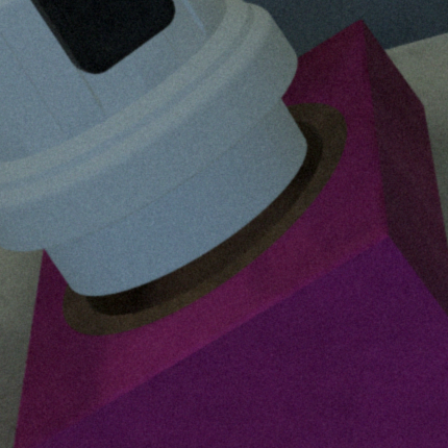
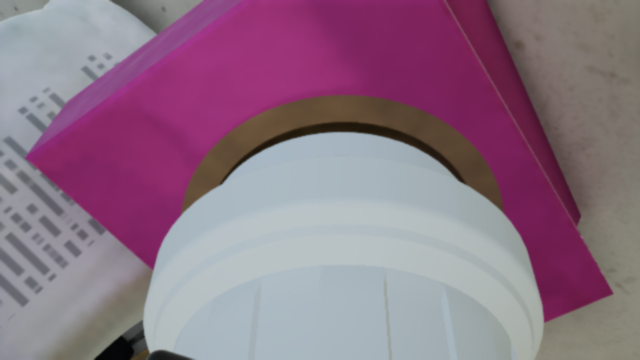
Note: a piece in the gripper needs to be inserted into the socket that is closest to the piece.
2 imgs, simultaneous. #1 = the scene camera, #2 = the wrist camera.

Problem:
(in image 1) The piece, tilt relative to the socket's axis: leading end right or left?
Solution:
Left
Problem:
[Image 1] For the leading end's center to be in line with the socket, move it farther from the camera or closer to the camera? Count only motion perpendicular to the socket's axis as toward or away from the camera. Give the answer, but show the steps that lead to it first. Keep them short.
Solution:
Image 1: leading end at [187, 211], socket at [202, 215]
Image 2: leading end at [340, 239], socket at [341, 239]
Let g be the gap along the axis, d the offset away from image 1's camera, and s the offset to the right in image 1
s ≈ -2.0 mm
In image 1 it looks 2.6 mm out along the axis: 0.93 g + 0.36 d = 2.6
In image 2 it looks -0.3 mm across the axis (right is positive): 0.74 d - 0.67 s = -0.3
Solving: g = 3.7 mm, d = -2.2 mm
Answer: Farther
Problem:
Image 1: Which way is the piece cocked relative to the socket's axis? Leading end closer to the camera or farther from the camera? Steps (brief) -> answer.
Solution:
If it were straight, the piece would be seen about 69° from end-on
It's seen about 72° from end-on
Its tail end leans 72 - 69 = 3° farther from the camera, so its leading end points closer to the camera
Answer: Closer
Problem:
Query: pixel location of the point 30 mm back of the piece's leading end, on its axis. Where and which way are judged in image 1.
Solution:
[112, 94]
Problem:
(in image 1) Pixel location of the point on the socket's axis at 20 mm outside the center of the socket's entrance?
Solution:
[147, 144]
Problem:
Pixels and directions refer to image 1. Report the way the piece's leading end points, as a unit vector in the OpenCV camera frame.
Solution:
[0.51, 0.81, 0.28]
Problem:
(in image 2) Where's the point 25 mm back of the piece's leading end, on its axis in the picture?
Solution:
[341, 335]
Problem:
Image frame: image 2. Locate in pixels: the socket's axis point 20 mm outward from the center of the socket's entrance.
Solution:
[344, 304]
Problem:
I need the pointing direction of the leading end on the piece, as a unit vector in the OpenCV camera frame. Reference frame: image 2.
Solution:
[0.02, -0.64, 0.77]
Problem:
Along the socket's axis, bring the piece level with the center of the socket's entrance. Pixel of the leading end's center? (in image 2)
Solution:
[340, 229]
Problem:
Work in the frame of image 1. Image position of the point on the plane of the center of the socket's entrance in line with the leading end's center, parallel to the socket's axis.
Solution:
[197, 224]
